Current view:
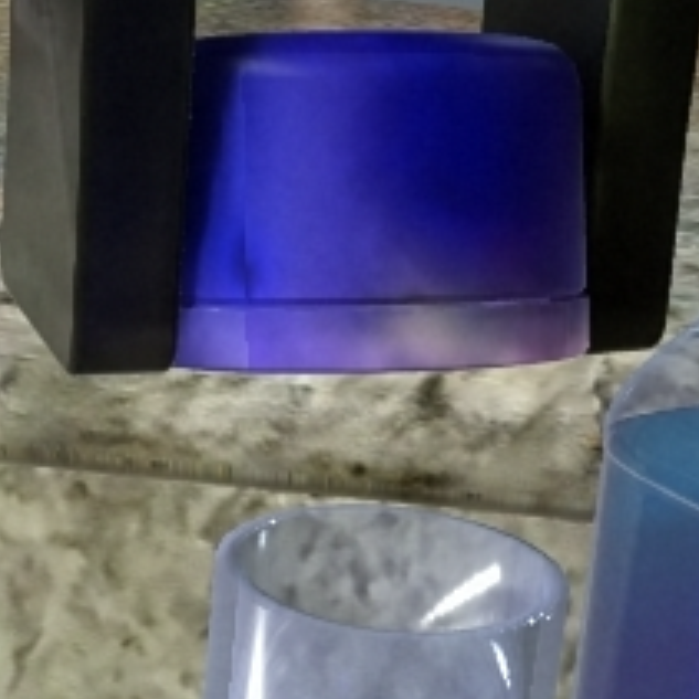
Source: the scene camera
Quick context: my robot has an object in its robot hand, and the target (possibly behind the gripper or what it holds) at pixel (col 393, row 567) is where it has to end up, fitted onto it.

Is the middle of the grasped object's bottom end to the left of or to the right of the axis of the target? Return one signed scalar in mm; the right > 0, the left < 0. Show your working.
Leading end at [366, 355], target at [393, 567]
Gap along the axis ≈ 15.1 mm
Pushed straight on, it lands at [347, 555]
Its miss has a component of 47.5 px to the left
Scale that way ≈ 14.05 px/mm
Offset = 47.5 / 14.05 = 3.4 mm
=> -3.4

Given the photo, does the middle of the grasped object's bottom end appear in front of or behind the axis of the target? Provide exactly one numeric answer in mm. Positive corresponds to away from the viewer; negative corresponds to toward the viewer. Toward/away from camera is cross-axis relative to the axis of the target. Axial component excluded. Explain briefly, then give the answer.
Leading end at [366, 355], target at [393, 567]
Gap along the axis ≈ 15.1 mm
Pushed straight on, it lands at [347, 555]
Its miss has a component of 7.5 px away from the viewer
Scale that way ≈ 5.28 px/mm
Offset = 7.5 / 5.28 = 1.4 mm
=> +1.4

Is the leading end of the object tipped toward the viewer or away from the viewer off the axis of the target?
Toward

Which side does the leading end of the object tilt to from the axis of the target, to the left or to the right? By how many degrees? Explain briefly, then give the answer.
Leading end at [366, 355]
20 mm back along its center line: [360, 64]
If it were straight, that would be at [394, 69]
The difference has a component of 34.8 px to the left
At about 14.84 px/mm, that's 34.8 / 14.84 = 2.3 mm
Its top leans asin(2.3 / 20) = 7° that way, so its leading end points to the right
=> Right, 7°
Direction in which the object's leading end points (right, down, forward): [0.01, 0.99, 0.10]
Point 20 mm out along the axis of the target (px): [421, 297]
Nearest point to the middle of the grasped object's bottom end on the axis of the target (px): [414, 366]
